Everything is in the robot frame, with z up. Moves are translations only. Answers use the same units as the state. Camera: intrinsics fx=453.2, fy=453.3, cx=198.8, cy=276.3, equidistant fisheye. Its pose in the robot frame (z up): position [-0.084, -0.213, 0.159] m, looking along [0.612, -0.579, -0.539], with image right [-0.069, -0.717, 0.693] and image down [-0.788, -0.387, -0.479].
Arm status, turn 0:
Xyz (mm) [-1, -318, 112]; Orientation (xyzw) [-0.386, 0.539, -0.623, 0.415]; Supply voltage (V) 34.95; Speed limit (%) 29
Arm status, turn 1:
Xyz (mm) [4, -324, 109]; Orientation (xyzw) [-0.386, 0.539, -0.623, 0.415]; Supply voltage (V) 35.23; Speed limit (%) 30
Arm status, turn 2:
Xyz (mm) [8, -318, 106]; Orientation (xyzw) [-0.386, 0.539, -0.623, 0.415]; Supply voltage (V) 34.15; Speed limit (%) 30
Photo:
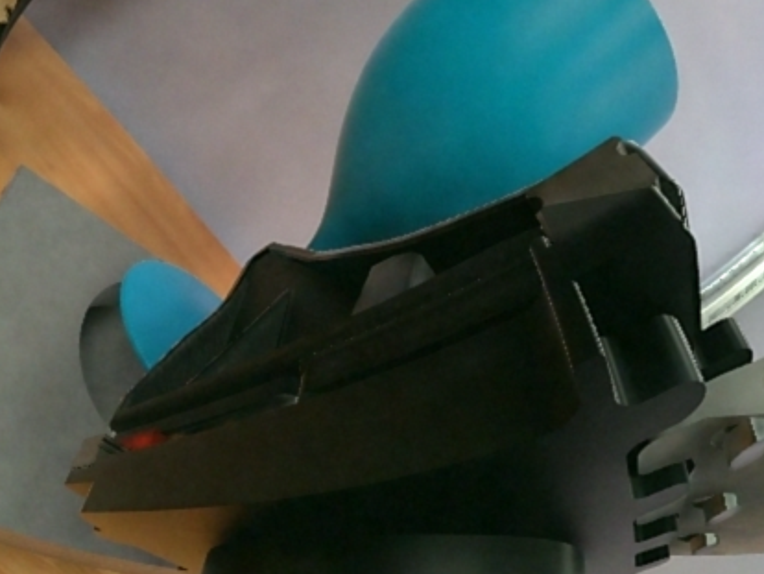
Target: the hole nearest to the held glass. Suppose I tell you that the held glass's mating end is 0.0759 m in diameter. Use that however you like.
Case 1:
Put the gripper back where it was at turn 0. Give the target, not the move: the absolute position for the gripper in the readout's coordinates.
[-1, -318, 112]
